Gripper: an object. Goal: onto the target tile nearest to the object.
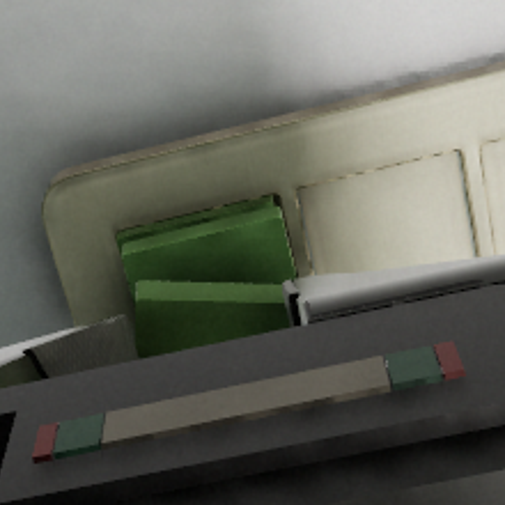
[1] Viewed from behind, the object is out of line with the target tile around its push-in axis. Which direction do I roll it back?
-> Counterclockwise

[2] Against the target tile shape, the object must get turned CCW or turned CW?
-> CCW

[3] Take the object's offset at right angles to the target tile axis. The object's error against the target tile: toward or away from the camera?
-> Away

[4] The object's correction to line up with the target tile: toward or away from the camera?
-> Toward

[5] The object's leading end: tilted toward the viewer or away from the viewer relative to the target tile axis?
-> toward
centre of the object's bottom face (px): (219, 355)
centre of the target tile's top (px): (220, 309)
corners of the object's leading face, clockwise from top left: (136, 279), (310, 284), (296, 425), (133, 421)
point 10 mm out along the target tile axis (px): (221, 336)
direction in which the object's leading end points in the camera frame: [-0.01, -0.54, 0.84]
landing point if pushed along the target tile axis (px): (217, 328)
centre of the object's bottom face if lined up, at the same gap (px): (221, 335)
